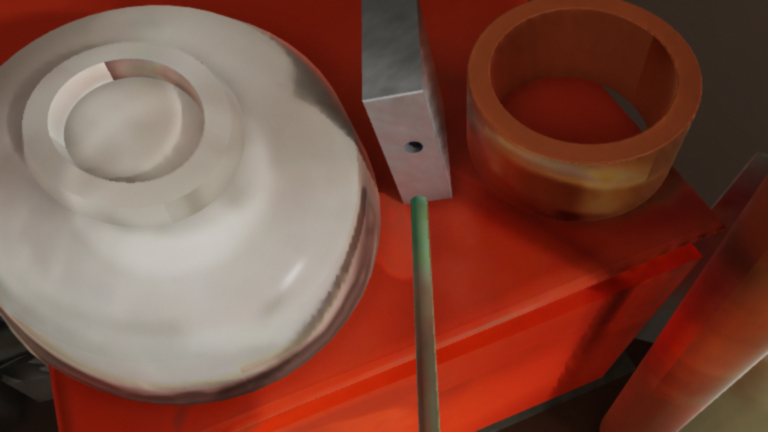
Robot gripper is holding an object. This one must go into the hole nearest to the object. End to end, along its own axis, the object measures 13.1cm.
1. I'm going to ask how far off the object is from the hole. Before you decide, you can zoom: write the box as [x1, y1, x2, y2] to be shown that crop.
[330, 100, 510, 280]
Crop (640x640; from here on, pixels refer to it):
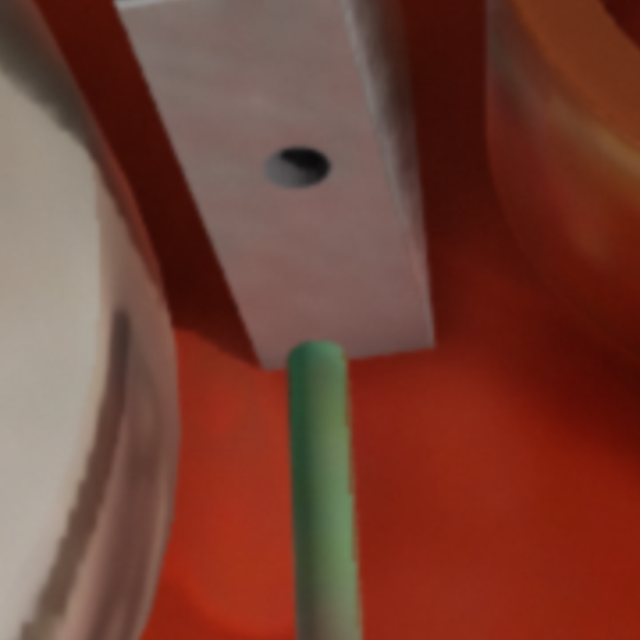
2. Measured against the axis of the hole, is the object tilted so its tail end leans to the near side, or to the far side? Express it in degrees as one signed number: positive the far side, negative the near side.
-4
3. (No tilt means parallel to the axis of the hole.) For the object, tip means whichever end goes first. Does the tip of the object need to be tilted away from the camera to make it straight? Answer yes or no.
no
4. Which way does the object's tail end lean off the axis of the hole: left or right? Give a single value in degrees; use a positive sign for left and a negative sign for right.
1
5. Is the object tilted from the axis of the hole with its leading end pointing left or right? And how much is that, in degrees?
Right, 1 deg
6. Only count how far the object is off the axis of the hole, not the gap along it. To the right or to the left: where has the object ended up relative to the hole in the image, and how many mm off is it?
To the right, 1.0 mm
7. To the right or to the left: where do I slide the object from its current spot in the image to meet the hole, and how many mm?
To the left, 1.0 mm
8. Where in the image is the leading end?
[316, 357]
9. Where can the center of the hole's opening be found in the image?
[297, 167]
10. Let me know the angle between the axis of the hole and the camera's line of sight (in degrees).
54 deg
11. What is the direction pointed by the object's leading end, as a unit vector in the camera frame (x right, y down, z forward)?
[-0.01, -0.82, 0.57]
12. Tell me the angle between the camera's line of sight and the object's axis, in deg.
54 deg
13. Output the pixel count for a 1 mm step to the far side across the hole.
5.2
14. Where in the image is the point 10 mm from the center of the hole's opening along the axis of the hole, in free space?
[301, 239]
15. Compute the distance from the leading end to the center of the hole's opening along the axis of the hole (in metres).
0.0254 m
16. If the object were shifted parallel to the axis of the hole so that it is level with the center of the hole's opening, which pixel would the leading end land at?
[305, 169]
